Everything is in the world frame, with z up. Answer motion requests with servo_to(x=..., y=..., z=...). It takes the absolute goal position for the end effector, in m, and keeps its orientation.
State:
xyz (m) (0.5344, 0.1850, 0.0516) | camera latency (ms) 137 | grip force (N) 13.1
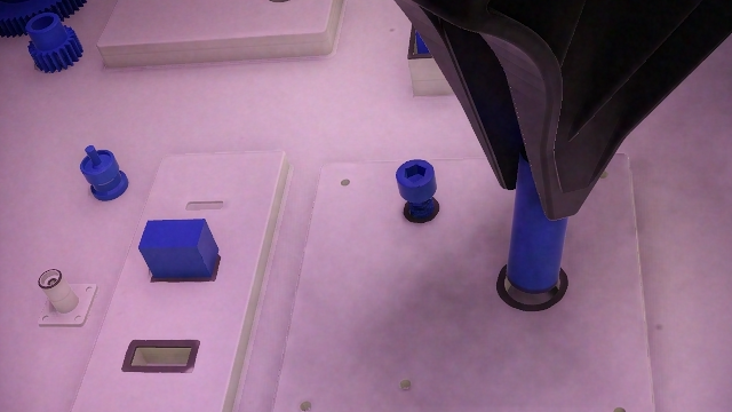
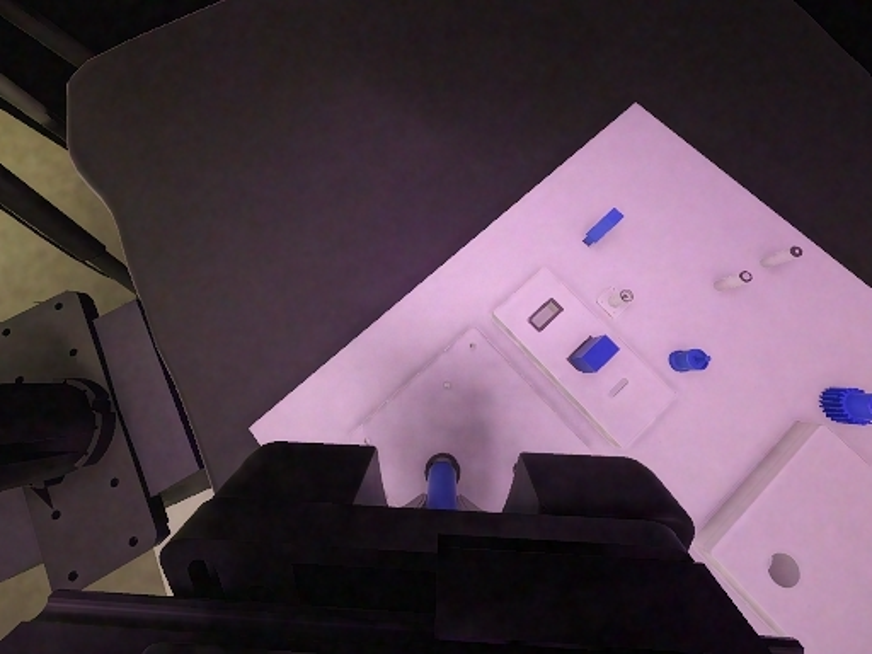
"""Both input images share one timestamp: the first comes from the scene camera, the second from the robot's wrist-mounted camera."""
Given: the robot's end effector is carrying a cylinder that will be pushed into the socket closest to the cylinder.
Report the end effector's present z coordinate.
0.0516
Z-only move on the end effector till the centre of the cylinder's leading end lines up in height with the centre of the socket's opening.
servo_to(x=0.5344, y=0.1850, z=0.0480)
